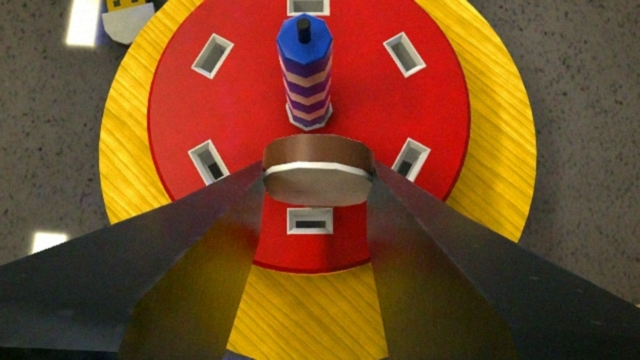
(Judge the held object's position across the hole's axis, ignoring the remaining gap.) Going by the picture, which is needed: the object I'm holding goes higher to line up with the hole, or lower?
lower
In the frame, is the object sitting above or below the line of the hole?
Above
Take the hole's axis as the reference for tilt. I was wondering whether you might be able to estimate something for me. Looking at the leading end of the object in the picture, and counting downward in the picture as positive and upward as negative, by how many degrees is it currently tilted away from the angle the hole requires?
+6°
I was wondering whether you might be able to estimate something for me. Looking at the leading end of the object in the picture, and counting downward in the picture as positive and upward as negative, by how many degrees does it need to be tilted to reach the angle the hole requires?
-6°
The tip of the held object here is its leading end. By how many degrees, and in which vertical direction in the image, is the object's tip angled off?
6° down
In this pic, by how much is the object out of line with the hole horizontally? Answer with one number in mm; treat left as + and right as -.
-3 mm
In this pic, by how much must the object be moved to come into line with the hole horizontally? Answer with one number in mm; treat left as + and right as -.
+3 mm
